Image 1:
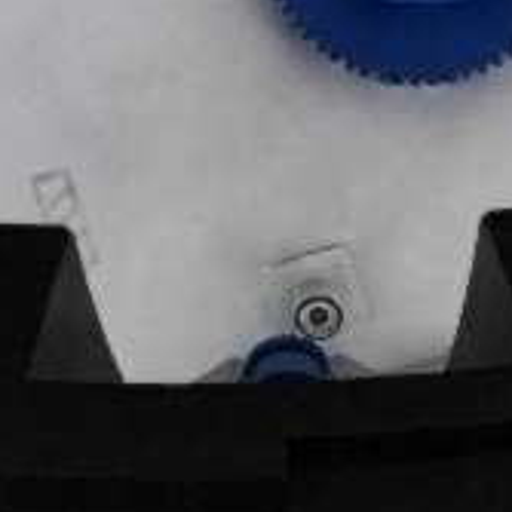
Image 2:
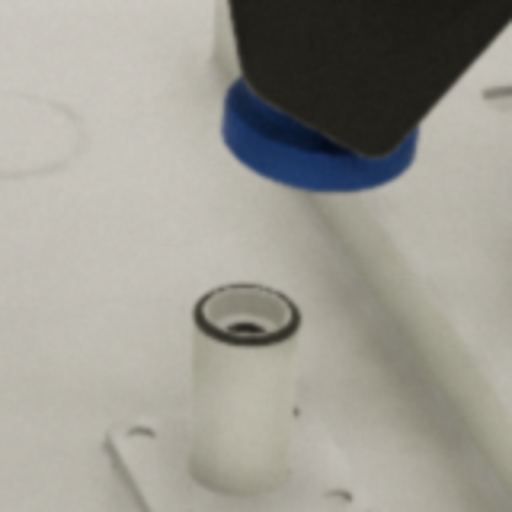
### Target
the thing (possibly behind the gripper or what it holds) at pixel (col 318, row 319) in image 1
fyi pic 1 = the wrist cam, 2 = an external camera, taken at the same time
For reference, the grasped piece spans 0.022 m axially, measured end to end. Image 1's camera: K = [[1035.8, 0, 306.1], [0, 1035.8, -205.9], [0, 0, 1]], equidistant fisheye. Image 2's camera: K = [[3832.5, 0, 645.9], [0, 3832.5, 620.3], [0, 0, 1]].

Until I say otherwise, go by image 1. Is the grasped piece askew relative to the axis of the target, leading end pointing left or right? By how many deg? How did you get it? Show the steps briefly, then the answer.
Leading end at [287, 374]
10 mm back along its center line: [288, 397]
If it were straight, that would be at [287, 394]
The difference has a component of 1.0 px right
At about 6.63 px/mm, that's 1.0 / 6.63 = 0.2 mm
Its tail end leans asin(0.2 / 10) = 1° that way, so its leading end points left
Answer: 1° left

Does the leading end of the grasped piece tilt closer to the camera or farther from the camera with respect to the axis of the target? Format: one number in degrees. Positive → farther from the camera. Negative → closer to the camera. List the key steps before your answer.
If it were straight, the grasped piece would be seen about 19° from end-on
It's seen about 22° from end-on
Its tail end leans 22 - 19 = 3° farther from the camera, so its leading end points closer to the camera
Answer: -3

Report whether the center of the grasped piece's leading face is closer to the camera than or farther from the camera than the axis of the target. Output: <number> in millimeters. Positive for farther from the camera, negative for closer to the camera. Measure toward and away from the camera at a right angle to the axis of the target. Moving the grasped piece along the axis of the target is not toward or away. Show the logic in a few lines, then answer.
Image 1: leading end at [287, 374], target at [318, 319]
Image 2: leading end at [317, 145], target at [247, 311]
Let g be the gap along the axis, d the offset away from image 1's camera, and s the offset to the right in image 1
s ≈ -5.9 mm
In image 1 it looks 8.6 mm out along the axis: 0.28 g + 0.96 d + 0.05 s = 8.6
In image 2 it looks 12.7 mm out along the axis: 0.84 g + 0.06 d + 0.54 s = 12.7
Solving: g = 18.6 mm, d = 3.8 mm
Answer: 3.8
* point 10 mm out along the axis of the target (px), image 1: [320, 335]
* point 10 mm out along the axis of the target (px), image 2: [253, 202]
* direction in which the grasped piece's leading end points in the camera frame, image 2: [-0.16, 0.80, 0.58]
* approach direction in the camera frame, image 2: [-0.11, 0.79, 0.60]
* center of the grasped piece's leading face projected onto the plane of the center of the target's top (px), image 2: [303, 352]
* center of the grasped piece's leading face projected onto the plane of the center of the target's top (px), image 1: [287, 341]

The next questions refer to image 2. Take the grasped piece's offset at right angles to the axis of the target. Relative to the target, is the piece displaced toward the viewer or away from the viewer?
Toward the viewer

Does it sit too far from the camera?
No.

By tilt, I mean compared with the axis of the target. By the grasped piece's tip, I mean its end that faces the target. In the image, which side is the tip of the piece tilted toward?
Left
